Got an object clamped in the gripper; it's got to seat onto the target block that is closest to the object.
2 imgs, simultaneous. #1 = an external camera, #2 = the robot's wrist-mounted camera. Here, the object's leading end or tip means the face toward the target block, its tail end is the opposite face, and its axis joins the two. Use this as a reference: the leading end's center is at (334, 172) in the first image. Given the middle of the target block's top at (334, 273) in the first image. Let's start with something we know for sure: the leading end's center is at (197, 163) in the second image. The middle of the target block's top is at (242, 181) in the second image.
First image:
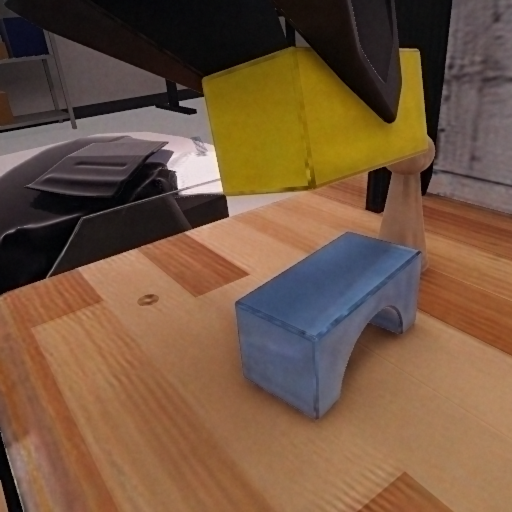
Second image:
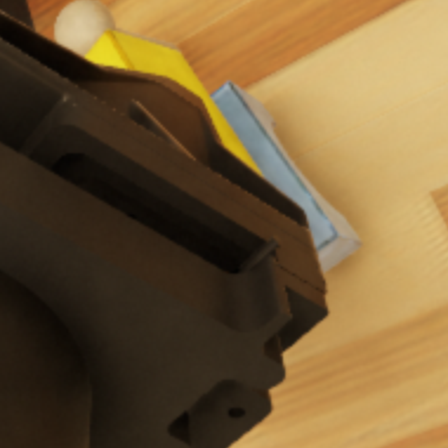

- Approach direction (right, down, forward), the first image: [0.08, 0.89, 0.46]
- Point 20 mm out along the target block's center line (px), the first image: (334, 214)
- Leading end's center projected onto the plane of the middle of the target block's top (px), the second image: (243, 182)
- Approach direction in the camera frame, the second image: [0.48, 0.26, 0.84]
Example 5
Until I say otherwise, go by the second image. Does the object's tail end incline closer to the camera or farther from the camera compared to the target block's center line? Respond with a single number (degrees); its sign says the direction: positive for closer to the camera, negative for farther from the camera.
-11.5
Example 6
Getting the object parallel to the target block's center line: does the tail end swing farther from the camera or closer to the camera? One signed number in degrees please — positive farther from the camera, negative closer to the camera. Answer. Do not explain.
-11.5
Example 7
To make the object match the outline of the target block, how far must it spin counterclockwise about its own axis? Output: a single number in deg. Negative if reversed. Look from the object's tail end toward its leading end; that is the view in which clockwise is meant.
-1.6
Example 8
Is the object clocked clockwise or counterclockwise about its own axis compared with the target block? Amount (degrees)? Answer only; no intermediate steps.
Counterclockwise, 1.6 degrees
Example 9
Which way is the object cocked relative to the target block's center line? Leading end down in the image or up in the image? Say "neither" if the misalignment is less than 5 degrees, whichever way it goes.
Up
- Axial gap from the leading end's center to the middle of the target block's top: 33 mm
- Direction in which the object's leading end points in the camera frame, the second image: [0.67, 0.18, 0.72]
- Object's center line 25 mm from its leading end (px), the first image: (321, 78)
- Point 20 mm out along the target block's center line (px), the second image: (215, 170)
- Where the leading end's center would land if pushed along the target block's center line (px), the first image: (334, 274)
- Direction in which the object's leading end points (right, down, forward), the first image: [0.18, 0.95, 0.24]
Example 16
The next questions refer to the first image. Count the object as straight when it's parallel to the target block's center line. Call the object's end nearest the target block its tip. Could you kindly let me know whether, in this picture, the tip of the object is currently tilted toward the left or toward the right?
The tip is tilted toward the right.
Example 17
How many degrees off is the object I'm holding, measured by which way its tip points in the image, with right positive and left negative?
7.6°
